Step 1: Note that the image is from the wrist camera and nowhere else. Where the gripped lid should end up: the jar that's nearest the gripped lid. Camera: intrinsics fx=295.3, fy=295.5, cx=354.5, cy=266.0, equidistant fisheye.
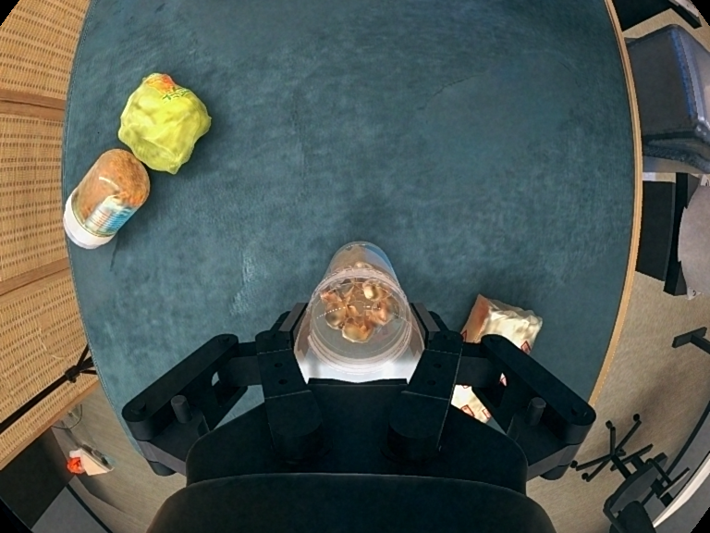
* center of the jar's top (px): (358, 329)
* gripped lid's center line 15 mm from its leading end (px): (359, 363)
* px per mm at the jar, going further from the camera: 1.8
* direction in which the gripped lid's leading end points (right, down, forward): [0.01, -0.34, 0.94]
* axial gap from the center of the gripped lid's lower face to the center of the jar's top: 1.33 cm
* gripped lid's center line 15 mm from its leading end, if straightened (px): (358, 359)
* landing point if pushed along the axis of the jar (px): (359, 329)
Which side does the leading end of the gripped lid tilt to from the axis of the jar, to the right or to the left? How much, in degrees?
left, 1°
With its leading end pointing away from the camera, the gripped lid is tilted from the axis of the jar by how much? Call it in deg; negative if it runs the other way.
-6
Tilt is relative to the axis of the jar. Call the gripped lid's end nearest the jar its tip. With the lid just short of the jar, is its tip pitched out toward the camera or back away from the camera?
Out toward the camera
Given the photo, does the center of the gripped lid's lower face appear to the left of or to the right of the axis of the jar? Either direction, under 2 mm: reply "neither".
neither
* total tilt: 6°
